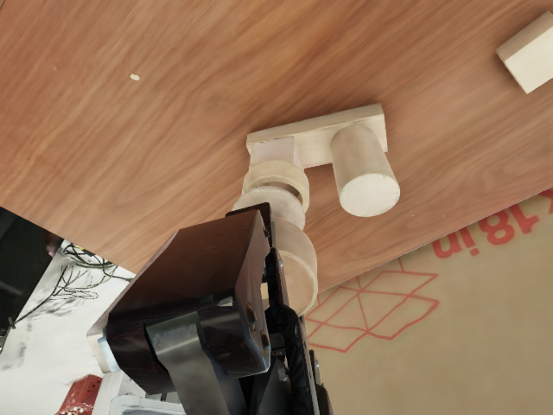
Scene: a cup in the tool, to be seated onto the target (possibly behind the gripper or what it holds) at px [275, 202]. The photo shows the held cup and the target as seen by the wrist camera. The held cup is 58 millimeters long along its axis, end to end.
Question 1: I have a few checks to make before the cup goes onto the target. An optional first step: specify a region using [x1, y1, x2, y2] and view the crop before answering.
[150, 120, 410, 380]
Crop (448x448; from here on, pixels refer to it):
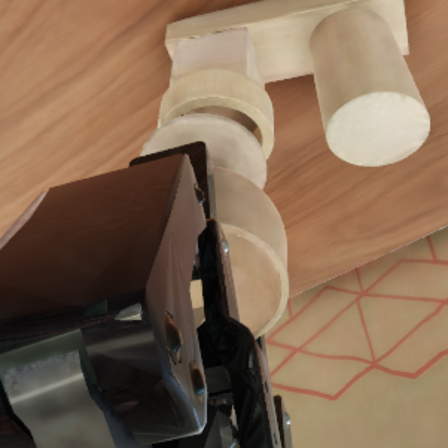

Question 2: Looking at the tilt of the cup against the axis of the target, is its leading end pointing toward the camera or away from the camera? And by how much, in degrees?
Away, 13°

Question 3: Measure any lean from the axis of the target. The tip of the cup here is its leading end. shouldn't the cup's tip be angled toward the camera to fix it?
yes

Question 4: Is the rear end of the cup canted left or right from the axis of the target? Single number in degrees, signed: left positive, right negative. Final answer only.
-1

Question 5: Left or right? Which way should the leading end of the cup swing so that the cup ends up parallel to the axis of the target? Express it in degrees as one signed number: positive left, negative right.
-1

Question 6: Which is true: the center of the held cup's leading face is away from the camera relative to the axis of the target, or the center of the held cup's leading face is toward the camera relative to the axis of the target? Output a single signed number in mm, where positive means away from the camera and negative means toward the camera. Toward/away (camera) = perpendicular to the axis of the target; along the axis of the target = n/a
-1.8

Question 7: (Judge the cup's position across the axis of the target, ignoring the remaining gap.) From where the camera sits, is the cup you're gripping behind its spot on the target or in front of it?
In front

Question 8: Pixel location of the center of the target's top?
(215, 141)

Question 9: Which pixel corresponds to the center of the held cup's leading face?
(202, 166)

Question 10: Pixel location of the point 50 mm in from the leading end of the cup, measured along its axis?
(199, 272)

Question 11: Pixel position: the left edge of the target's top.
(155, 138)

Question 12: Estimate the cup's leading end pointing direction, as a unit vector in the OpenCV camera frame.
[0.00, -0.54, 0.84]

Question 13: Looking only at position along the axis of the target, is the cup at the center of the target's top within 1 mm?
No

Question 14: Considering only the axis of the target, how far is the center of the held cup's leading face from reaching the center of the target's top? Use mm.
13.8 mm

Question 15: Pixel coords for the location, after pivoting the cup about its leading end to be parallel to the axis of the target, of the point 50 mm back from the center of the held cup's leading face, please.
(194, 298)

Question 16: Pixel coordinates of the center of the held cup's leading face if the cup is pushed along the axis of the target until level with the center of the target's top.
(204, 137)
